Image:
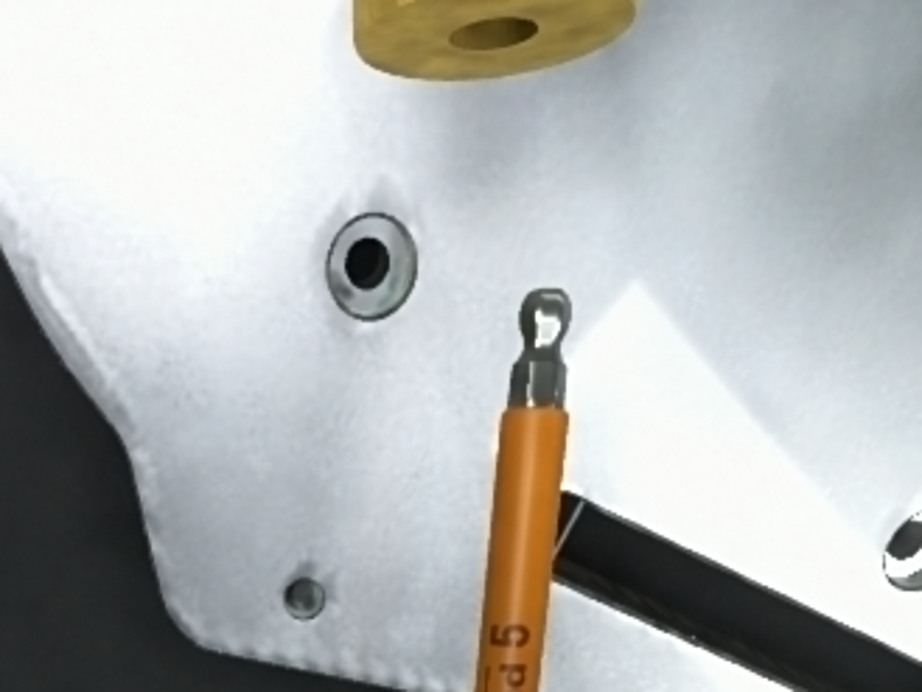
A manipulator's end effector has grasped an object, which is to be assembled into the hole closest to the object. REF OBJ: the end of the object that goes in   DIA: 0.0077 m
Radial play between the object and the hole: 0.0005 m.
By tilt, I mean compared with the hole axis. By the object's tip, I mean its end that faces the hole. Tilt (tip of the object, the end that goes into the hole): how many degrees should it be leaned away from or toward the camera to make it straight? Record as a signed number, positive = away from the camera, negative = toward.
-2.7°
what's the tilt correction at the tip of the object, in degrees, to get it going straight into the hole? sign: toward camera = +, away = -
+2.7°
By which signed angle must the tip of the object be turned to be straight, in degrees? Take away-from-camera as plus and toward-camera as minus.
-2.7°
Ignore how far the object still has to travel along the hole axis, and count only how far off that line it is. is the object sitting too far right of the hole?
yes
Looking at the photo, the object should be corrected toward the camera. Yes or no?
Yes
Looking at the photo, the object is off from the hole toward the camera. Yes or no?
No
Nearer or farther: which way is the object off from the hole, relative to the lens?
Farther
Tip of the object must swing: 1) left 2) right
1
